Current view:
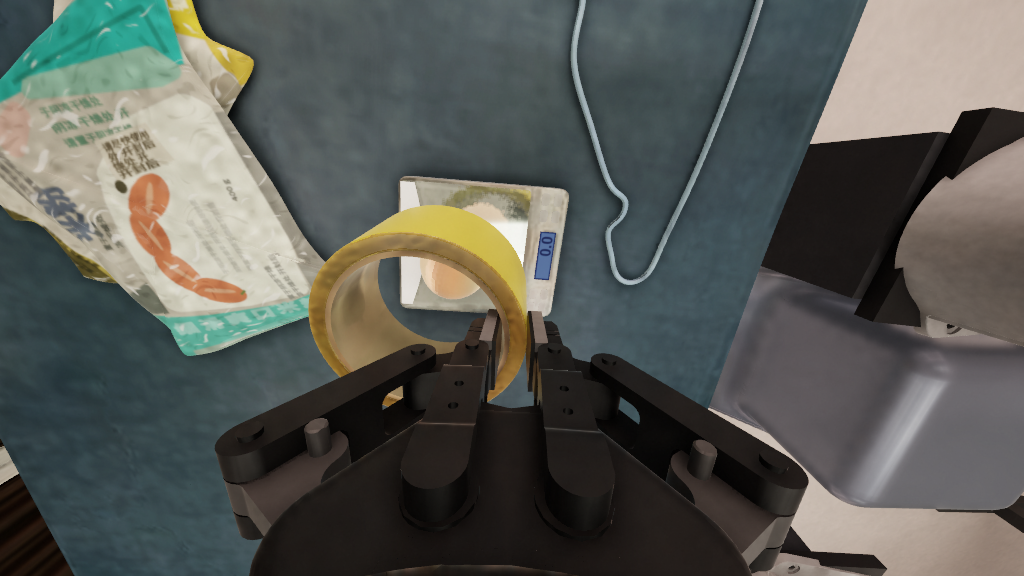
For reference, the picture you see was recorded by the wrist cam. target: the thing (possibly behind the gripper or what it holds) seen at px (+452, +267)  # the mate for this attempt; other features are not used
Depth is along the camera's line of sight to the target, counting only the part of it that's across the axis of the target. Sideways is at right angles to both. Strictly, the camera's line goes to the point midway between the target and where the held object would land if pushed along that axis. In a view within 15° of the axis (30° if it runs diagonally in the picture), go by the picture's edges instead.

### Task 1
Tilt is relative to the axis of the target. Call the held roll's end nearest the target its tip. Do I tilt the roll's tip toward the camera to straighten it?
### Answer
No.
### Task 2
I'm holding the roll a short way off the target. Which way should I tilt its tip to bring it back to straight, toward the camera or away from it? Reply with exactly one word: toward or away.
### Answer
away
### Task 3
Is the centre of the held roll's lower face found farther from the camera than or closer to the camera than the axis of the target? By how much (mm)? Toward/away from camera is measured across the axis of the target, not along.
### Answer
12.2 mm farther
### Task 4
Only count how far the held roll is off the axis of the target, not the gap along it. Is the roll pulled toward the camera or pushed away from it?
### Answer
pushed
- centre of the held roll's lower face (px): [443, 288]
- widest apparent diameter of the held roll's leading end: 169 px
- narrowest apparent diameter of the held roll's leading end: 145 px
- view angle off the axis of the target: 18°
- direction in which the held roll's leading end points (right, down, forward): [0.04, -0.44, 0.90]
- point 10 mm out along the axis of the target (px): [450, 271]
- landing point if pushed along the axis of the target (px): [445, 284]
